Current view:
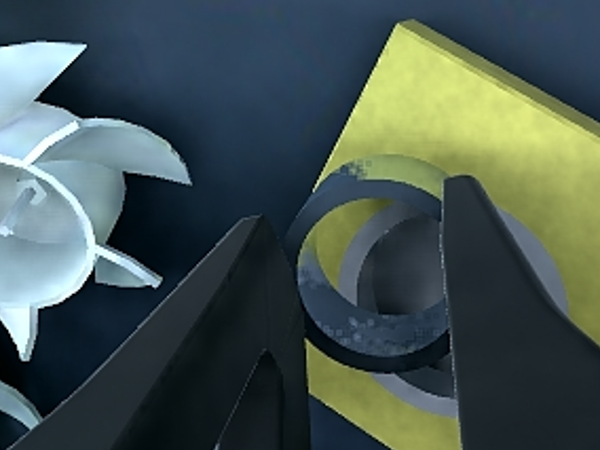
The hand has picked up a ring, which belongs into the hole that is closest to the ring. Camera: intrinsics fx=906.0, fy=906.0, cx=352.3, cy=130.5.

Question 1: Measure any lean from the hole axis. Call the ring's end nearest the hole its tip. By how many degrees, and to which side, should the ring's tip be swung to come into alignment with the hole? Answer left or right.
11 degrees, right
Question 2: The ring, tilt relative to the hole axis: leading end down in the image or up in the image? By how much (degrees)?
Up, 2°
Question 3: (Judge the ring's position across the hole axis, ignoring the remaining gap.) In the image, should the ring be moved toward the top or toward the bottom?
Bottom
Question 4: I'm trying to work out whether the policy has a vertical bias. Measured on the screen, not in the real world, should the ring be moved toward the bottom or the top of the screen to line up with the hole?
Bottom
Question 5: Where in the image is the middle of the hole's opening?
(448, 307)
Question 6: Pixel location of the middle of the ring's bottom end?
(390, 244)
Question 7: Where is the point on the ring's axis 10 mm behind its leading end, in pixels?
(381, 274)
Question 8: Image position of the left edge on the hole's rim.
(356, 295)
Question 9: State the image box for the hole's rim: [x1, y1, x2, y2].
[357, 213, 546, 398]
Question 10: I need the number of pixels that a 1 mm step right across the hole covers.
7.6
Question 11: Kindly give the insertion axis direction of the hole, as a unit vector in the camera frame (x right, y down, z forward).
[0.34, -0.18, 0.92]
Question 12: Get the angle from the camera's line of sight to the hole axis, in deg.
26°
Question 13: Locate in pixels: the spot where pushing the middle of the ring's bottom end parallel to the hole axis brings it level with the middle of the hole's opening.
(400, 234)
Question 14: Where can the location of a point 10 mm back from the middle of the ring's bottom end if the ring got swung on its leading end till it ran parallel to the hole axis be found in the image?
(364, 270)
